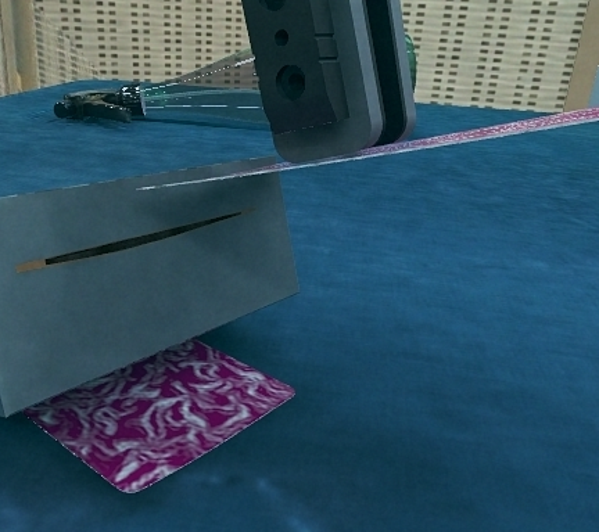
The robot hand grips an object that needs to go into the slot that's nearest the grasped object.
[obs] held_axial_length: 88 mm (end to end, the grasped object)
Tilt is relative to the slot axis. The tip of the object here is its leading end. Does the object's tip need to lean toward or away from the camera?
It needs to lean away from the camera.
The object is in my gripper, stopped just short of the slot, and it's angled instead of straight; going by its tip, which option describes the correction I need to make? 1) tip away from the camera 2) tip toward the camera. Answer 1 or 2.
1
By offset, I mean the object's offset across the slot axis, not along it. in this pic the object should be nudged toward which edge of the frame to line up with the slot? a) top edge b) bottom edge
b
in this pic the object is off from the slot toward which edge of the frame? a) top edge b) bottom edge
a
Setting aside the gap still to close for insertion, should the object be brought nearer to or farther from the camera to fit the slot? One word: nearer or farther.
nearer
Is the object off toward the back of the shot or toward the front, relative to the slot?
Toward the back
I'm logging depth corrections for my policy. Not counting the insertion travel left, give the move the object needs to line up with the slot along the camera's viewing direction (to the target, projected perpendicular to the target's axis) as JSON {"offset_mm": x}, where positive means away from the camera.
{"offset_mm": -18}
